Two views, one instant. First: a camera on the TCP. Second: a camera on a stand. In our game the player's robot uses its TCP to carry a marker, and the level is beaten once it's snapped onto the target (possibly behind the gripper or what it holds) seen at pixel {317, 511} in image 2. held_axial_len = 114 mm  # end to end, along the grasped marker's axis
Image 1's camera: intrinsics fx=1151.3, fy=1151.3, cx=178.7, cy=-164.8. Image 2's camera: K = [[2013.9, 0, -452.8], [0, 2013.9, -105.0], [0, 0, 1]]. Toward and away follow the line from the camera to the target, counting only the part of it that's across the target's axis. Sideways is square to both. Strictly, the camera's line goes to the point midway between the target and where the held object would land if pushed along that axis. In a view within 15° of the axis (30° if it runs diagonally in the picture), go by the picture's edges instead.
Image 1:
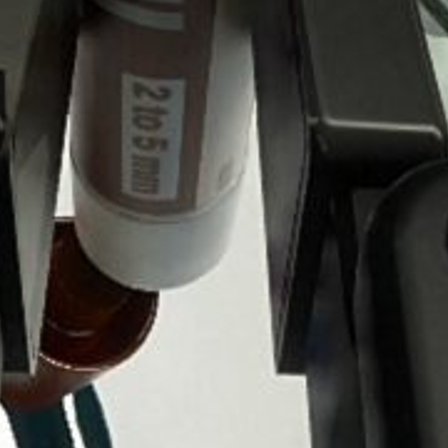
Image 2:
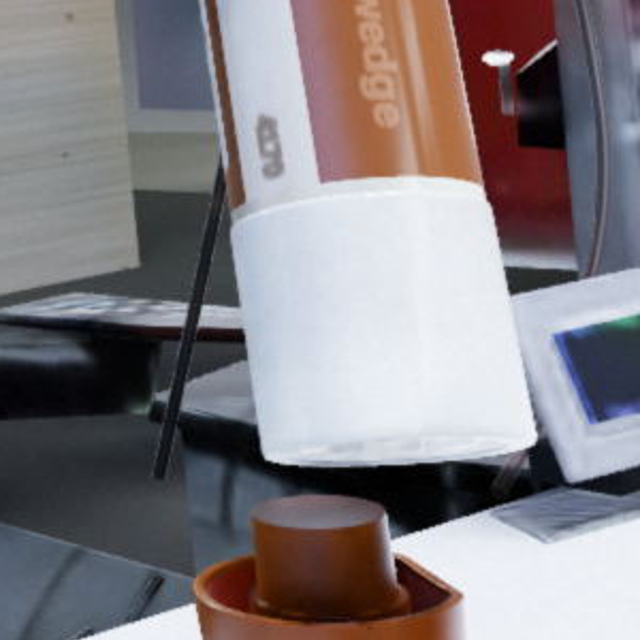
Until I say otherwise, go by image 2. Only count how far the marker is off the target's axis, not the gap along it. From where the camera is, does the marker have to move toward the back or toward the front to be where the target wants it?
back

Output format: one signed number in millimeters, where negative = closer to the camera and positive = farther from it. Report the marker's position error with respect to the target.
-4.0

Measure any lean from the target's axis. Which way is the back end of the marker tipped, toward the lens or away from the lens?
Away from the lens

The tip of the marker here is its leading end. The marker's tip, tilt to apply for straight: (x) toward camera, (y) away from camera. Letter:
y

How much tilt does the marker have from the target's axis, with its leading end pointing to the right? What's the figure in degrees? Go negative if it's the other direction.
+2

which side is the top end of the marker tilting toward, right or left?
left

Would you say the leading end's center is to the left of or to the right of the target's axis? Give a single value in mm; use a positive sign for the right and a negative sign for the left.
+5.8

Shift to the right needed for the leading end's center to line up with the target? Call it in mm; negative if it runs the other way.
-5.8
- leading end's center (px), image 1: (156, 210)
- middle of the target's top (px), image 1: (95, 266)
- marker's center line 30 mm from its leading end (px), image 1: (162, 61)
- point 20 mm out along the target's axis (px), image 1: (161, 190)
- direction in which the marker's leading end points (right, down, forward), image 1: [-0.04, 0.68, 0.73]
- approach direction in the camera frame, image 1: [-0.36, 0.63, 0.69]
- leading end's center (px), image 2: (397, 452)
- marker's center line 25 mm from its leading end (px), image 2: (338, 105)
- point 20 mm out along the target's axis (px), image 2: (284, 234)
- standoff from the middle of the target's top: 5.1 mm
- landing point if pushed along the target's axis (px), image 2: (406, 526)
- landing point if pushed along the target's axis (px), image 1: (140, 228)

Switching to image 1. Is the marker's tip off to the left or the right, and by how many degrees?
The right, 19°
